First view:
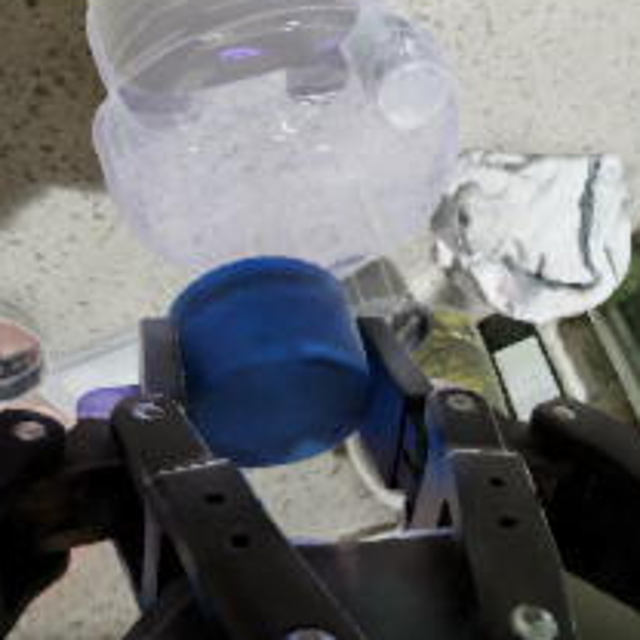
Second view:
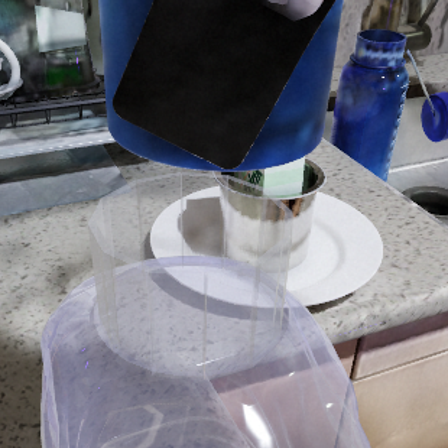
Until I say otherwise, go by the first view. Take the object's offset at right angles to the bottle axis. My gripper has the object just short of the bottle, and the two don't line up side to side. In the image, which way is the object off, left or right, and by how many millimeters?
Left, 19.7 mm

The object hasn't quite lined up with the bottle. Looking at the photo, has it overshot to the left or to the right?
It has overshot to the left.

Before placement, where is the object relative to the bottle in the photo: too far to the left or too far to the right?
It's too far to the left.

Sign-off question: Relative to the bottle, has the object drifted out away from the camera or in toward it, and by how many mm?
In toward the camera, 10.1 mm

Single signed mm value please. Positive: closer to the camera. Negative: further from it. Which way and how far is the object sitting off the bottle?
10.1
